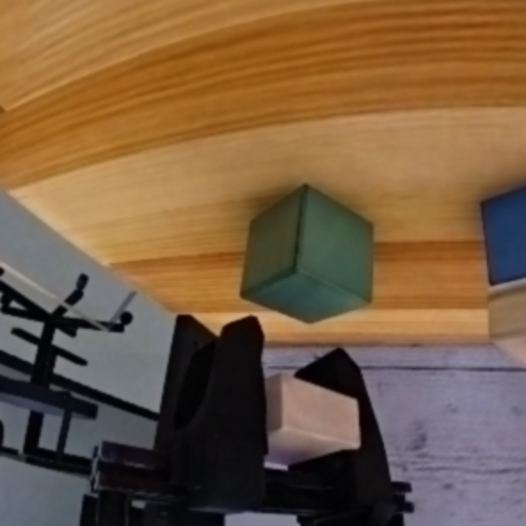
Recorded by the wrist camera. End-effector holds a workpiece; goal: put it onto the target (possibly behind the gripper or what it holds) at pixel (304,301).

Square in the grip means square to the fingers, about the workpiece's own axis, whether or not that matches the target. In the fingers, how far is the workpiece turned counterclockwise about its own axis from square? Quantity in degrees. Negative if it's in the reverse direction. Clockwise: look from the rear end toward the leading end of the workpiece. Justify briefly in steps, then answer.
Across its leading end, its midline runs from (242, 387) to (319, 411)
Square in the fingers, that would run from (238, 389) to (323, 409)
So it's rolled about 8° clockwise
=> -8
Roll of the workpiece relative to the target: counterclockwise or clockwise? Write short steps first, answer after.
Across its leading end, its midline runs from (242, 387) to (319, 411)
Matched to the target, that would run from (239, 388) to (322, 409)
So it's rolled about 6° clockwise
=> clockwise
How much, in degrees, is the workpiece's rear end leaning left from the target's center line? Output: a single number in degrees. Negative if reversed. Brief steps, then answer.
Leading end at (283, 400)
10 mm back along its center line: (284, 434)
If it were straight, that would be at (279, 435)
The difference has a component of 4.7 px right
At about 3.66 px/mm, that's 4.7 / 3.66 = 1.3 mm
Its rear end leans asin(1.3 / 10) = 7° that way, so its leading end points left
=> -7
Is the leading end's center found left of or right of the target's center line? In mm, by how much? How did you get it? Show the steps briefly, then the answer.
Leading end at (283, 400), target at (304, 301)
Gap along the axis ≈ 30.5 mm
Pushed straight on, it lands at (294, 299)
Its miss has a component of 9.8 px left
Scale that way ≈ 3.33 px/mm
Offset = 9.8 / 3.33 = 2.9 mm
=> left, 2.9 mm
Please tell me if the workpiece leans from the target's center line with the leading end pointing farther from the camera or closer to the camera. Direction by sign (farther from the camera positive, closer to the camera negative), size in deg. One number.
+9
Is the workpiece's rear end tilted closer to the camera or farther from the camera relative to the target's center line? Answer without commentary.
closer
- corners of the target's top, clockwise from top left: (236, 298), (296, 269), (374, 306), (309, 326)
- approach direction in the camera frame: [0.12, -0.94, 0.31]
